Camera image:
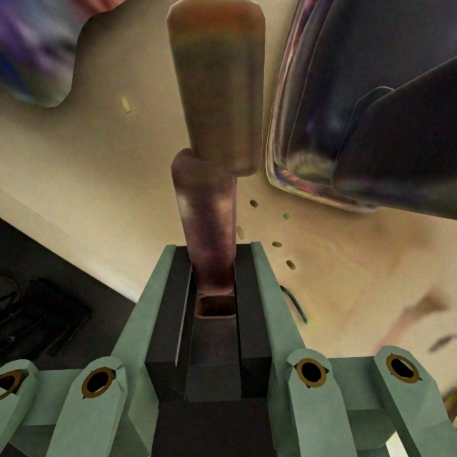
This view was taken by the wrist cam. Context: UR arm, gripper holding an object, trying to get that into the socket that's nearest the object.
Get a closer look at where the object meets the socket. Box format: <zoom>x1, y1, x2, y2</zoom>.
<zoom>130, 150, 340, 360</zoom>
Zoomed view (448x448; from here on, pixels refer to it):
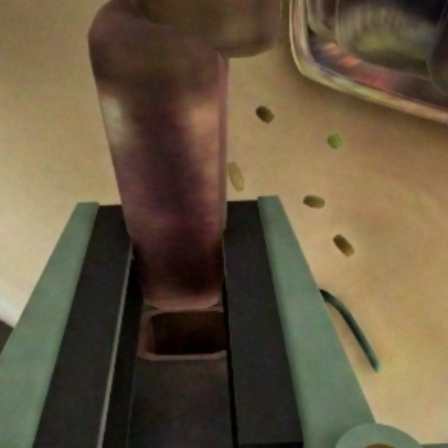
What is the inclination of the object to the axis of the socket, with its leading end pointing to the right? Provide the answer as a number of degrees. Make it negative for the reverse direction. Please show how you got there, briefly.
Leading end at [186, 296]
50 mm back along its center line: [168, 135]
If it were straight, that would be at [178, 108]
The difference has a component of 10.3 px to the left
At about 6.24 px/mm, that's 10.3 / 6.24 = 1.7 mm
Its back end leans asin(1.7 / 50) = 2° that way, so its leading end points to the right
Answer: 2
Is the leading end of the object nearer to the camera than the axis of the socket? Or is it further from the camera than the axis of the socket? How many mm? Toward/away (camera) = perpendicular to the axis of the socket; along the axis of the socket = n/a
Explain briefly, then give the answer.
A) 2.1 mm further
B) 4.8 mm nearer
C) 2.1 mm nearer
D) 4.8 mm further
Leading end at [186, 296], socket at [188, 332]
Gap along the axis ≈ 11.2 mm
Pushed straight in, it lands at [188, 324]
Its miss has a component of 7.6 px further from the camera
Scale that way ≈ 3.63 px/mm
Offset = 7.6 / 3.63 = 2.1 mm
Answer: A
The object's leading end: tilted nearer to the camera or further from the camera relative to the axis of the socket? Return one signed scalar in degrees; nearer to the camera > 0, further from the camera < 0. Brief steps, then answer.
If it were straight, the object would be seen about 37° from end-on
It's seen about 29° from end-on
Its back end leans 37 - 29 = 8° nearer to the camera, so its leading end points further from the camera
Answer: -8
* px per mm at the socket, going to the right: 4.2
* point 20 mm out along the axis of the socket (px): [185, 278]
